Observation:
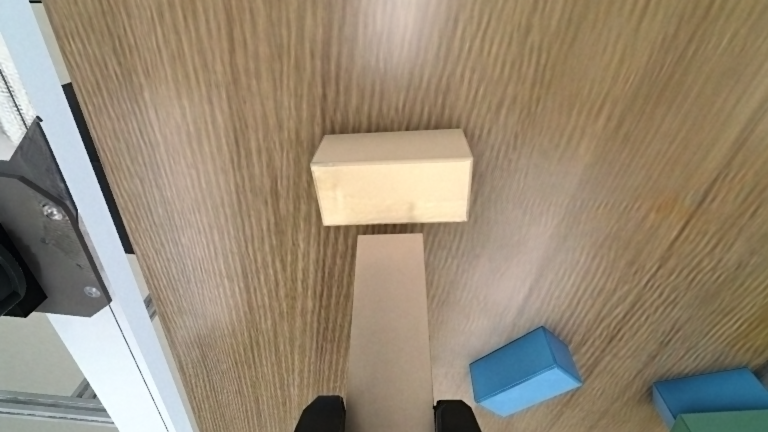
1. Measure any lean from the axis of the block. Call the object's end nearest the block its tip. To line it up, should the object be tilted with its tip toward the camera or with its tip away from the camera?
Tilt it 12° with its tip away from the camera.

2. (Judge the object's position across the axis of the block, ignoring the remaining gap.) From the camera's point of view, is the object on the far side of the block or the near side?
The far side

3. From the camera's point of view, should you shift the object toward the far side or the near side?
The near side

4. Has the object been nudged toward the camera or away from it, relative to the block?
Away from it
